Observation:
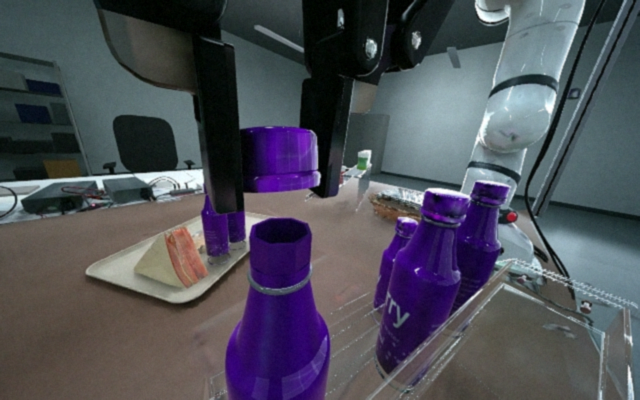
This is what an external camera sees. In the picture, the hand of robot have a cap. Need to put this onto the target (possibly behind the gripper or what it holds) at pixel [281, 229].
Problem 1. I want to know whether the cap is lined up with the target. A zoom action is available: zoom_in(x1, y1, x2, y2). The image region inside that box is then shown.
zoom_in(180, 100, 400, 320)
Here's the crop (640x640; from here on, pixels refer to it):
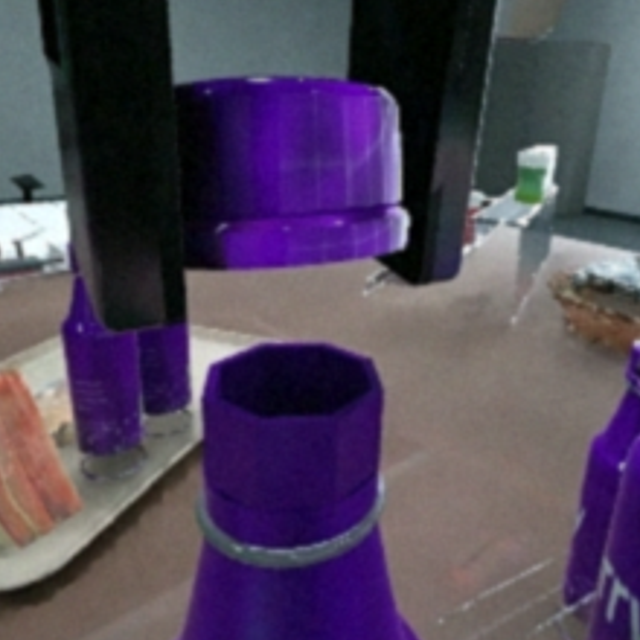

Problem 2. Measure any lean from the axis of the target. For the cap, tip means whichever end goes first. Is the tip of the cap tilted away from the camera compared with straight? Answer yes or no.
no

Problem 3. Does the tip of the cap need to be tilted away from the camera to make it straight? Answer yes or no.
yes

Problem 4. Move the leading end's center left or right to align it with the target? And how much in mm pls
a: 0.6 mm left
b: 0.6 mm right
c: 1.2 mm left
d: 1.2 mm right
d

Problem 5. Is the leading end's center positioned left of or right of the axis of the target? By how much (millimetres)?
1.2 mm left

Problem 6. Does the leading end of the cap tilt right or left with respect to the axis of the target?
Right

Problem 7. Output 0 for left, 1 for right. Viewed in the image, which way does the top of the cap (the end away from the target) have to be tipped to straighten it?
1

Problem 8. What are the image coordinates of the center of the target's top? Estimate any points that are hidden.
x=295, y=377

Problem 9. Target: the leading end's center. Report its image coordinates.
x=285, y=248

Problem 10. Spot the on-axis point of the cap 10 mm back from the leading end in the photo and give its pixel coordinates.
x=278, y=162

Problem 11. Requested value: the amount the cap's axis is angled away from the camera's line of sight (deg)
83.1

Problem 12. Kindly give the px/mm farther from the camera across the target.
3.5

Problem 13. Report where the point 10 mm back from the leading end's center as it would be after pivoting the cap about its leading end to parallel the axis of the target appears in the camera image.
x=285, y=163

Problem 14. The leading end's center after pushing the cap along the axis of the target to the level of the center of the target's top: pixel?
x=285, y=384
